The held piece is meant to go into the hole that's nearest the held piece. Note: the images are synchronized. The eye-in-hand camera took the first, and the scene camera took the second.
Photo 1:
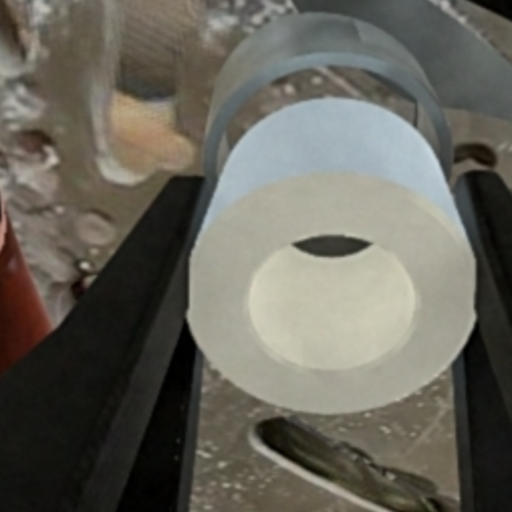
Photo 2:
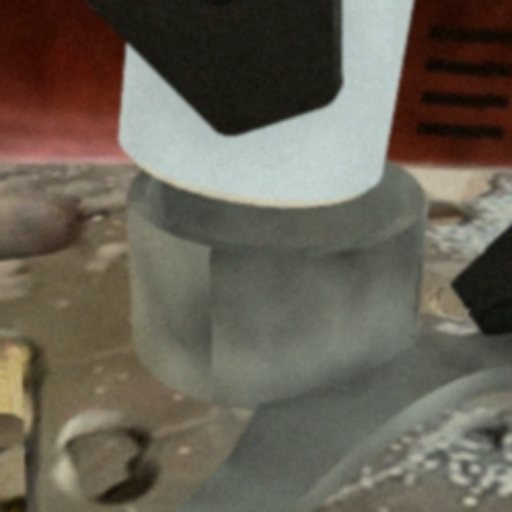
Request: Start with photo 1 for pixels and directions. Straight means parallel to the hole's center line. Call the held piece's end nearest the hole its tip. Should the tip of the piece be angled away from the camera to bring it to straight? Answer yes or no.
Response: no

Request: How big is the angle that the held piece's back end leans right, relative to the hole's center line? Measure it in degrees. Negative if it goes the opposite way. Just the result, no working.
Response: -3

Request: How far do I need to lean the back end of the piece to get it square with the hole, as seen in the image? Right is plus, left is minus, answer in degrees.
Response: 3°

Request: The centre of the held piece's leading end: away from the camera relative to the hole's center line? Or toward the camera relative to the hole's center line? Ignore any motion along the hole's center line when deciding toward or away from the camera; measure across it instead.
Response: Away

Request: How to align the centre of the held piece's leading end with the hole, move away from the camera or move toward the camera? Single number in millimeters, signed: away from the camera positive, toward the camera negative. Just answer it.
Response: -3.7
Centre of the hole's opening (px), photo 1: [329, 169]
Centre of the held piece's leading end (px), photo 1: [331, 200]
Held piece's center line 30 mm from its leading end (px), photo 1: [331, 299]
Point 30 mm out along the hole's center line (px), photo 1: [346, 279]
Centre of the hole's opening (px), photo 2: [278, 190]
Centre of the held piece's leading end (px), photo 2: [250, 163]
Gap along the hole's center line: 3.6 mm
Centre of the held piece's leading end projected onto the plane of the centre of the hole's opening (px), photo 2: [250, 188]
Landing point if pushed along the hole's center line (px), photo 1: [330, 189]
